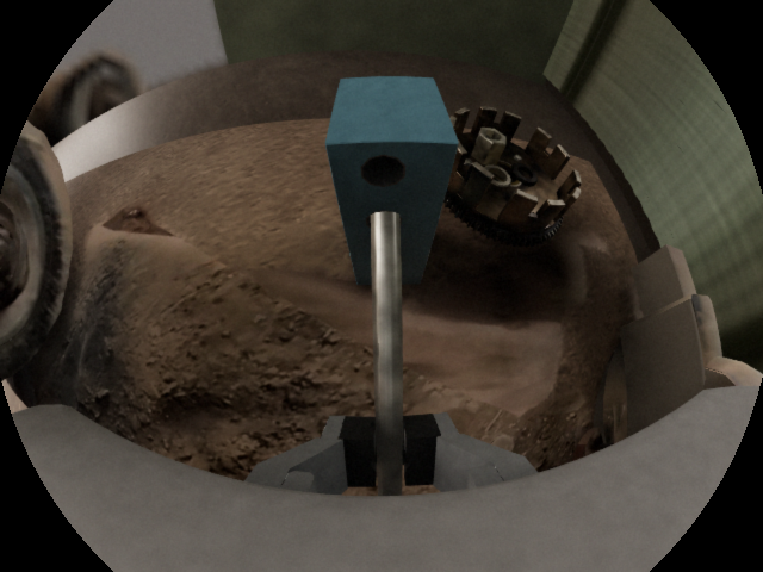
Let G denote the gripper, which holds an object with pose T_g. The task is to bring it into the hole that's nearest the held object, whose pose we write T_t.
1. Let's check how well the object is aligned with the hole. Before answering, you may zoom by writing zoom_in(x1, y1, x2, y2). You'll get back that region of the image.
zoom_in(310, 120, 540, 350)
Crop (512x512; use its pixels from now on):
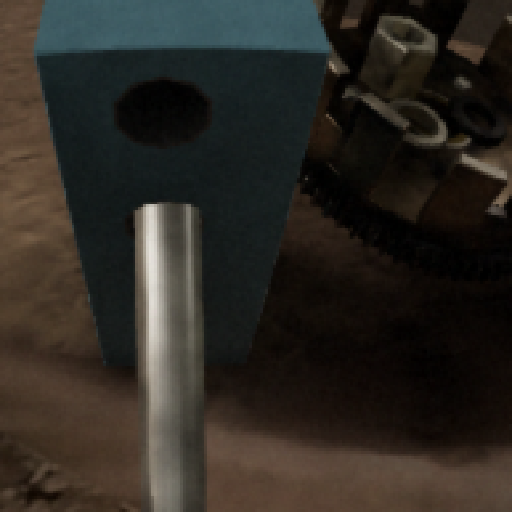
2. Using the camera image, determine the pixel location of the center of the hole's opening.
[163, 114]
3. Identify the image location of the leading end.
[167, 212]
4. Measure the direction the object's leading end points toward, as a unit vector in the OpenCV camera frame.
[-0.02, -1.00, 0.01]
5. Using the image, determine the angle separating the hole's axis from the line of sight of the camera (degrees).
43
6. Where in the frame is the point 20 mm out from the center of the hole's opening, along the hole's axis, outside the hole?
[166, 214]
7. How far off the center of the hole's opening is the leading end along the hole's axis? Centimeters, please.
1.98 cm
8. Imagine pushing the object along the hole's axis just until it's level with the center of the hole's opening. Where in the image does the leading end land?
[164, 112]
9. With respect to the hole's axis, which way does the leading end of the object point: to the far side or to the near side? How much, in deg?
22° to the near side
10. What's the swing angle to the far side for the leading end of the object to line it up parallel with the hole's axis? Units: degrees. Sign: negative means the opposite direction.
+22
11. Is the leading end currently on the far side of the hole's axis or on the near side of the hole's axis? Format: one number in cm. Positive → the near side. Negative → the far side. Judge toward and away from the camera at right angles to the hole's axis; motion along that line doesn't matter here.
+0.03
